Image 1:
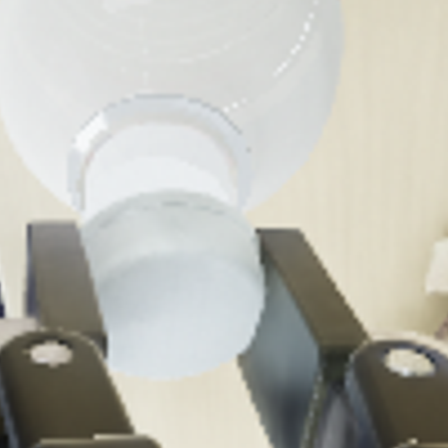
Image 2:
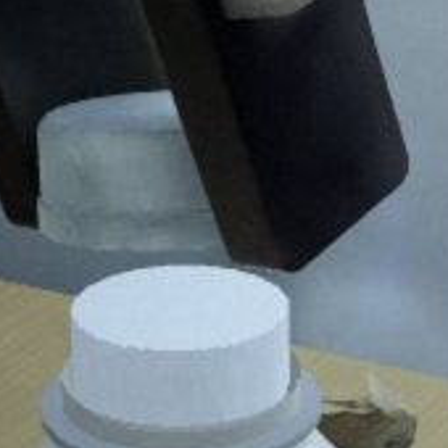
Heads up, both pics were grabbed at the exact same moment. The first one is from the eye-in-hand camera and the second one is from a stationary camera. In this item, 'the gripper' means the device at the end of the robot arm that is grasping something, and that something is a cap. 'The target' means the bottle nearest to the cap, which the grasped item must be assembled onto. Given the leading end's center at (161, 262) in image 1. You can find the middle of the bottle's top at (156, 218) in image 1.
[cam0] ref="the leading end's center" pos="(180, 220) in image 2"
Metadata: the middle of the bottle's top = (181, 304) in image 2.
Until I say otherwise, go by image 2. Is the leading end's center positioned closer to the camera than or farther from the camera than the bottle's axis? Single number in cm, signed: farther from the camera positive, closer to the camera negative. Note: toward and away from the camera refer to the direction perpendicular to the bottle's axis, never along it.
0.18
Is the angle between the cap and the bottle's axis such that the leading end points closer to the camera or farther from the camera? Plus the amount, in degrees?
9° closer
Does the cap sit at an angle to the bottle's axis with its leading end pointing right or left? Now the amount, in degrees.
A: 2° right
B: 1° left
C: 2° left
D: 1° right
A
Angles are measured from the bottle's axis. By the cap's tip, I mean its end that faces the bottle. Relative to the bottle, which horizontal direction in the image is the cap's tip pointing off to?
Right
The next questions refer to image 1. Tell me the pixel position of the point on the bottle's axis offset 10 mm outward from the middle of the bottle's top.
(154, 259)
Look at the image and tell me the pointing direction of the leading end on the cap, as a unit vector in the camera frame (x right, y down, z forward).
[0.01, -0.70, 0.72]
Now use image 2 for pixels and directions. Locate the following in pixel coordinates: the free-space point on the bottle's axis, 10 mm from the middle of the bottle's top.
(179, 214)
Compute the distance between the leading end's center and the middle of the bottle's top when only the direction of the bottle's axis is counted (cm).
0.87
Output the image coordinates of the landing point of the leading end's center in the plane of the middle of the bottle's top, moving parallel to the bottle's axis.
(181, 298)
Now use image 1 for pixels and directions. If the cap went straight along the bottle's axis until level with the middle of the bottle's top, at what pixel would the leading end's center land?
(162, 226)
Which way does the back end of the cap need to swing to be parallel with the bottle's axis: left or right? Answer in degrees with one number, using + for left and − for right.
8
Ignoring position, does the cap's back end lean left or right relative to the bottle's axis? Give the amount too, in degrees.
8° right
